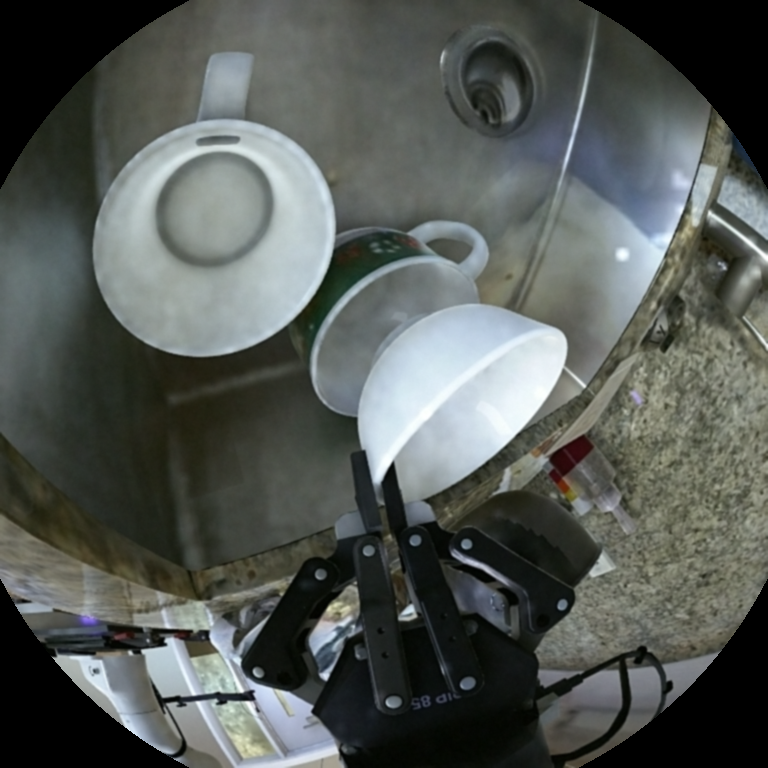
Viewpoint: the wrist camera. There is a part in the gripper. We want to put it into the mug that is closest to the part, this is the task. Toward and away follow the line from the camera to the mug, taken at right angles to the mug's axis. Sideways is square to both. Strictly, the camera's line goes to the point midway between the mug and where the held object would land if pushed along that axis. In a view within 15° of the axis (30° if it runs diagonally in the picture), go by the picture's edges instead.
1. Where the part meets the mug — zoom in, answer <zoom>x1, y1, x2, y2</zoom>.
<zoom>240, 170, 560, 490</zoom>
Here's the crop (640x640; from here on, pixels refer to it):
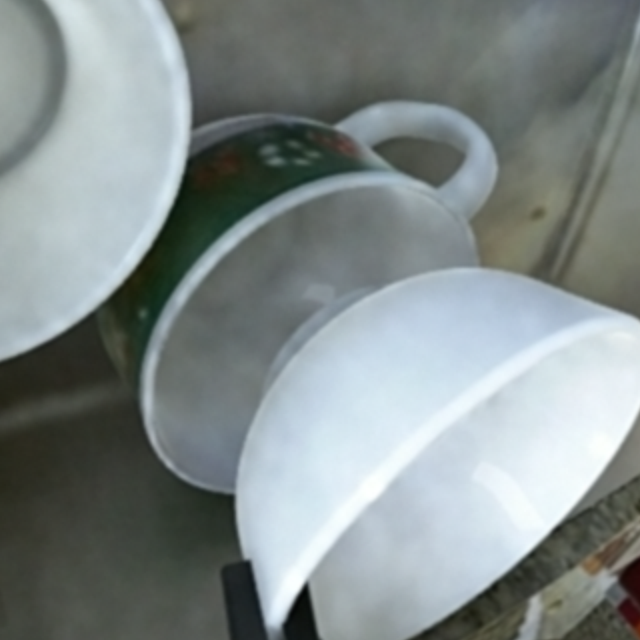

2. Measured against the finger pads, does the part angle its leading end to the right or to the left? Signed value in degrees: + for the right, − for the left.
-17.6

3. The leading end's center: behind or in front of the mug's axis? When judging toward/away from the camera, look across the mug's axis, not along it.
Behind

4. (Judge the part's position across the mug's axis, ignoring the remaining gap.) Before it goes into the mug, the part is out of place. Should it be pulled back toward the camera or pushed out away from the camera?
Pulled back

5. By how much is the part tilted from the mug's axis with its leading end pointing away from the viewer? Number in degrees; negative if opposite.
0.2

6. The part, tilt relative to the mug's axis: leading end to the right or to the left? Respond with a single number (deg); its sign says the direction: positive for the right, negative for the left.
-0.9
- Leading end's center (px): [350, 371]
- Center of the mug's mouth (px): [332, 359]
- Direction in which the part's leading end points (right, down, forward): [-0.49, -0.65, 0.58]
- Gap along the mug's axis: 3 mm
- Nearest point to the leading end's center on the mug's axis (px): [338, 366]
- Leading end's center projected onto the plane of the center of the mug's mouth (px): [344, 364]
